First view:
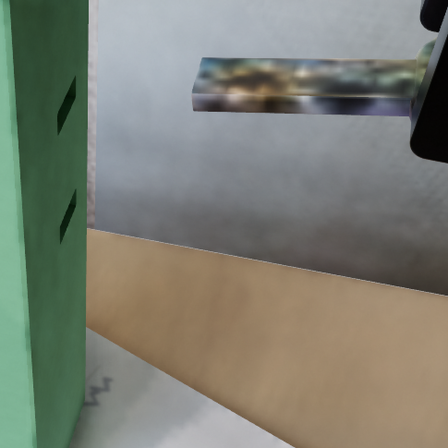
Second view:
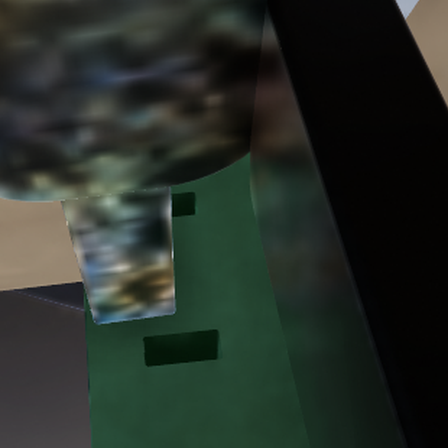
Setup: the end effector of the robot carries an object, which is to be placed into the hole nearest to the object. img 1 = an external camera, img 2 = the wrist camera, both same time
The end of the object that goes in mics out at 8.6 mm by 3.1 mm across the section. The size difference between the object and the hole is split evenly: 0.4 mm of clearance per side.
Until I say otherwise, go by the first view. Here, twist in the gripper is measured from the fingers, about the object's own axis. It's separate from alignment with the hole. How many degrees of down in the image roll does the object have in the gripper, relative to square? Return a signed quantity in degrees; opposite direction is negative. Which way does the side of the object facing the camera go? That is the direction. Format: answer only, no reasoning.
+1
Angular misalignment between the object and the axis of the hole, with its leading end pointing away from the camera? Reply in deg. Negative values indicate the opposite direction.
+7
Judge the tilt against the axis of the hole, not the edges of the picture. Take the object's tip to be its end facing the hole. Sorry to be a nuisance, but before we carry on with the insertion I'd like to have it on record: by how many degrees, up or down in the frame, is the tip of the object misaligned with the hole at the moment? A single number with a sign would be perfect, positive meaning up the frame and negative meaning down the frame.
-9°
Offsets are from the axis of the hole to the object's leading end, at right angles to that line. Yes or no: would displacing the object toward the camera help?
Yes
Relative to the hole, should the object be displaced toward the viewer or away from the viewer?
Toward the viewer
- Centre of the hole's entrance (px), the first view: (66, 105)
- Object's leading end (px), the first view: (197, 83)
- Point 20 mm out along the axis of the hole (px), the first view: (207, 131)
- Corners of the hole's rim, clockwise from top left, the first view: (75, 74), (75, 96), (57, 137), (57, 114)
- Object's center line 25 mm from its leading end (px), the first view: (383, 87)
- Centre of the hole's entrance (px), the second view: (182, 347)
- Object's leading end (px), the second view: (133, 305)
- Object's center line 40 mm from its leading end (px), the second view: (104, 97)
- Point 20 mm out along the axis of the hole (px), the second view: (177, 255)
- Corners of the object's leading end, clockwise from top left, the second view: (91, 296), (171, 285), (175, 314), (94, 325)
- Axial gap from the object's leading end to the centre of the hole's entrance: 1.73 cm
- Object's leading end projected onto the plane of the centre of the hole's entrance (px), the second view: (142, 380)
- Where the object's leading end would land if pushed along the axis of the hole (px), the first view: (76, 61)
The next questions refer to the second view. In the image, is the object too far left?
Yes
